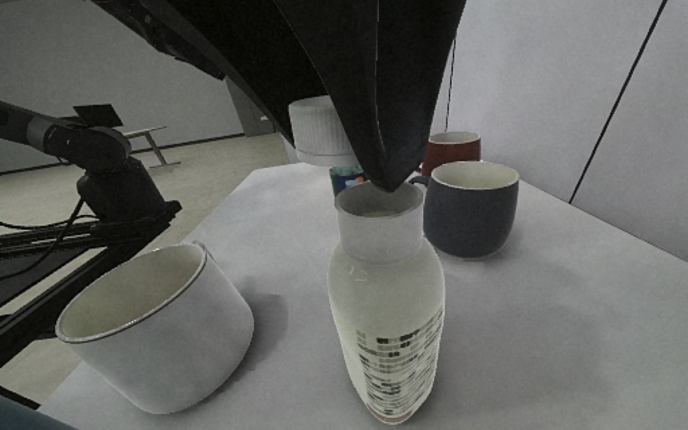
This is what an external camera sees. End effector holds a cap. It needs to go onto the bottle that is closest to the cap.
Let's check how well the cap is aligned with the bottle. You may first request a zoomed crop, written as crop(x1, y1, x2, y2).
crop(250, 90, 440, 280)
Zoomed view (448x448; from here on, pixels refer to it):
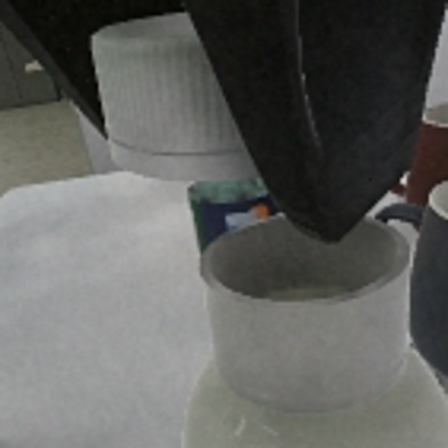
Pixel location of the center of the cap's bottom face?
(229, 138)
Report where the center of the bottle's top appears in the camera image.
(300, 251)
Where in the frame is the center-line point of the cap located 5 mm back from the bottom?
(227, 106)
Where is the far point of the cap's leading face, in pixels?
(231, 109)
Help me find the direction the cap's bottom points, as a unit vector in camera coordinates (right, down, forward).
[0.08, 0.83, 0.55]
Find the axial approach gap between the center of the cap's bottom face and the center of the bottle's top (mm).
16.5 mm
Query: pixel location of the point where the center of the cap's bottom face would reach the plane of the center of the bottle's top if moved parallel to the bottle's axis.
(241, 229)
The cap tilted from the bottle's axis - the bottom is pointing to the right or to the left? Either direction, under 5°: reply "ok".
ok
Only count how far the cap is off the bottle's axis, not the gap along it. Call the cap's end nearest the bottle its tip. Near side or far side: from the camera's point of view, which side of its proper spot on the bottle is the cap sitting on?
Far side
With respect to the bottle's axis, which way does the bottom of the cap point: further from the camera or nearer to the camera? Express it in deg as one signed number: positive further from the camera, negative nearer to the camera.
2.5
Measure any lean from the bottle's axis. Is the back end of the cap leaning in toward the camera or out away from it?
toward
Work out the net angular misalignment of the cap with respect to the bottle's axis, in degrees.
4.4°
